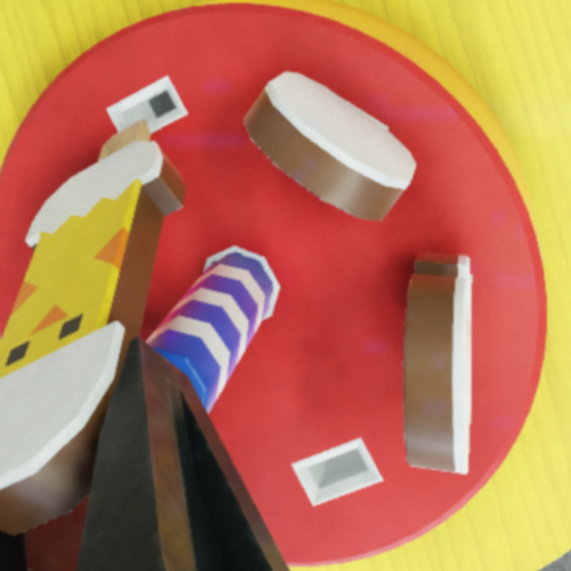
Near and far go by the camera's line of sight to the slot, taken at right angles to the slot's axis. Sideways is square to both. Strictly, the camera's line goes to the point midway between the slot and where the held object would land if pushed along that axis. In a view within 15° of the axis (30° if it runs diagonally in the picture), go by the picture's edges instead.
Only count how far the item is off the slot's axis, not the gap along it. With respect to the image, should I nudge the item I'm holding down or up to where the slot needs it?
up
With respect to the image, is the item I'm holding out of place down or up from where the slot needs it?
down
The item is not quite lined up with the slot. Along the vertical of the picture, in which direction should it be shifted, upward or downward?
Upward
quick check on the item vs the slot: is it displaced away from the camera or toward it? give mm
away from the camera, 2.2 mm
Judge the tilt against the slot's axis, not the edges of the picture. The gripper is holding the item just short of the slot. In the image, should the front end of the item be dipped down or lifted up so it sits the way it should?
down
